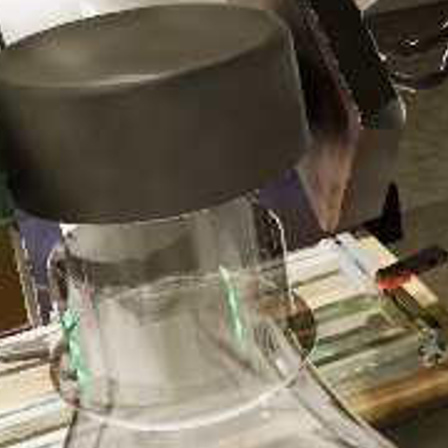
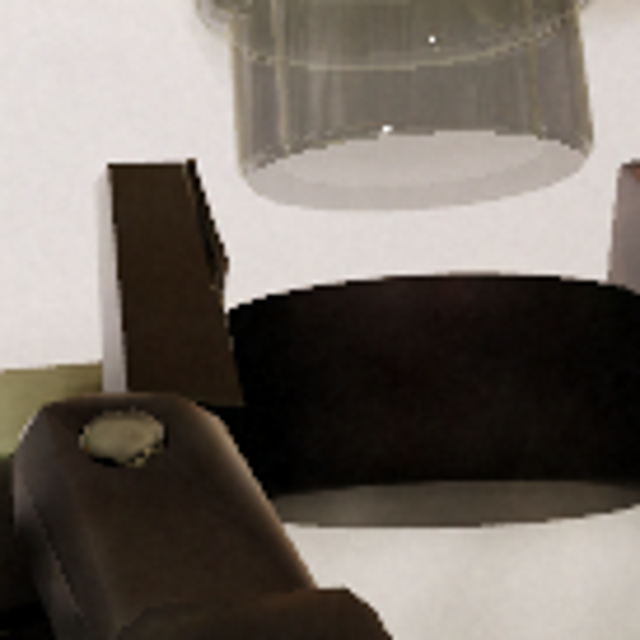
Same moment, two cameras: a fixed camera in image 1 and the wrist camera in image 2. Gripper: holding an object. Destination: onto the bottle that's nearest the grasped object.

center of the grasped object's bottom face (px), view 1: (162, 162)
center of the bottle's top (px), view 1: (163, 234)
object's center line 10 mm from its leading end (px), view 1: (142, 68)
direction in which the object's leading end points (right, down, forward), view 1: [0.08, 0.89, 0.45]
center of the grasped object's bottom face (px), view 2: (429, 317)
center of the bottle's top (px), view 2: (413, 177)
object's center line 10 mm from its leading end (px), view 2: (440, 465)
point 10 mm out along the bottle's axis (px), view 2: (424, 321)
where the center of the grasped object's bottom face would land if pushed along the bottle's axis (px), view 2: (419, 187)
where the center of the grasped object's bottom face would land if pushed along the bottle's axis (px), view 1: (179, 242)
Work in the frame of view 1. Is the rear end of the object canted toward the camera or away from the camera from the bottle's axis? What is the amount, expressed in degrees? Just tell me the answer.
0°
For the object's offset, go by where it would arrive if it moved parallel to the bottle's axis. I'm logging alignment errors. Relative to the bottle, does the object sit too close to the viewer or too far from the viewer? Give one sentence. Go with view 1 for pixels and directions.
It sits too close to the viewer.
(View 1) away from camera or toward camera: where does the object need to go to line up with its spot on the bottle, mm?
away from camera, 3 mm
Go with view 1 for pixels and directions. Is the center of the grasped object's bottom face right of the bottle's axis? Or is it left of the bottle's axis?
right
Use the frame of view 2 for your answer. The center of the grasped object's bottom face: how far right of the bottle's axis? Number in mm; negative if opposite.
0
